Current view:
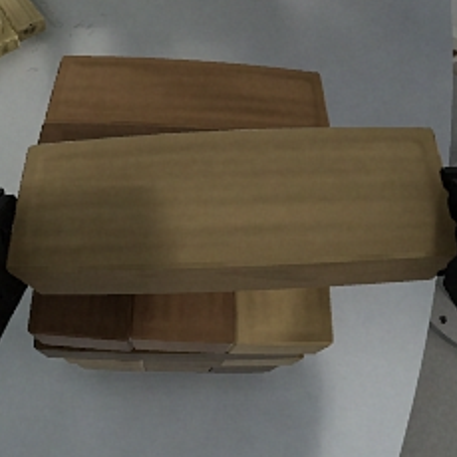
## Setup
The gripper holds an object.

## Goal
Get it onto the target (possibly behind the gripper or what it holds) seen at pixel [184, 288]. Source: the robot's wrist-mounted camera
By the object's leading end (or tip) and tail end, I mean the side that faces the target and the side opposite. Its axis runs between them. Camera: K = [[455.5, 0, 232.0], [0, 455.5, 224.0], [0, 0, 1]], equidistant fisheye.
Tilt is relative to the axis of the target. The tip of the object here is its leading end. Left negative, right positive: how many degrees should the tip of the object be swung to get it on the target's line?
-9.7°
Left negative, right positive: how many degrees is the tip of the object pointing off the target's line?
9.7°
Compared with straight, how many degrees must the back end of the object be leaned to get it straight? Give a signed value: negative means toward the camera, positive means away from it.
+4.1°
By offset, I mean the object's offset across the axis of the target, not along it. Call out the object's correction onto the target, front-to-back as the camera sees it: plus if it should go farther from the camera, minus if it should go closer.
-4 mm
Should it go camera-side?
Yes.
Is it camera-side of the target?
No.
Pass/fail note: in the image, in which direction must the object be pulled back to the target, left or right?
Left
